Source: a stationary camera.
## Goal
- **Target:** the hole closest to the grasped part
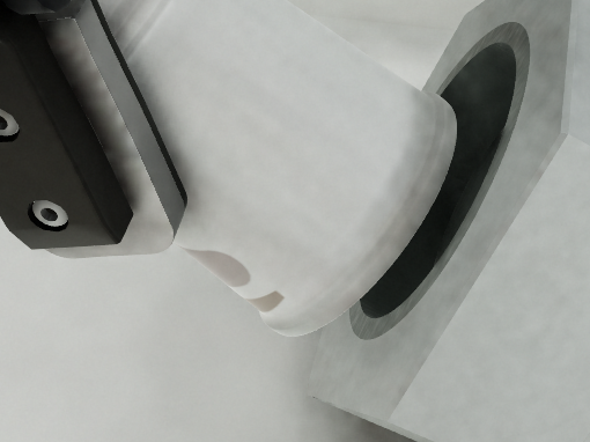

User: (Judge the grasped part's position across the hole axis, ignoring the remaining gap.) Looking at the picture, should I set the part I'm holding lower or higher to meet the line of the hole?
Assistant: higher

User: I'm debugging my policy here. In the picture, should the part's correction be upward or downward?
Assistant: Upward

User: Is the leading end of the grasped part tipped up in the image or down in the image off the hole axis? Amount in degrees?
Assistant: down, 10°

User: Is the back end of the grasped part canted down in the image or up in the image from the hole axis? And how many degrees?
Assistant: up, 10°

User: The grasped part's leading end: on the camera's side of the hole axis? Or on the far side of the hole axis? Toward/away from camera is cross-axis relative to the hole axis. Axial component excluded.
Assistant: far side

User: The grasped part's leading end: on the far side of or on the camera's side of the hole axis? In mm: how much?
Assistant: far side, 9.8 mm

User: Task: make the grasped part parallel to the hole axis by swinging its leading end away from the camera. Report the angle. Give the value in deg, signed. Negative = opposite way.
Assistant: -8
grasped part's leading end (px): (359, 214)
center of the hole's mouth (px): (431, 178)
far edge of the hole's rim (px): (398, 166)
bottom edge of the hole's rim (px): (364, 314)
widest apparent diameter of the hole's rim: 306 px
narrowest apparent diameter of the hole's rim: 83 px
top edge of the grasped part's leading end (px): (441, 100)
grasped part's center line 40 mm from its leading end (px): (153, 63)
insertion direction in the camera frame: [0.87, 0.43, 0.25]
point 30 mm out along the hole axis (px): (254, 88)
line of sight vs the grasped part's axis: 69°
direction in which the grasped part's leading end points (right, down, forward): [0.74, 0.56, 0.38]
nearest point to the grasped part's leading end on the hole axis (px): (401, 162)
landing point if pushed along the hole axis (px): (388, 228)
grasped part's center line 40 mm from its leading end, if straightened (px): (127, 102)
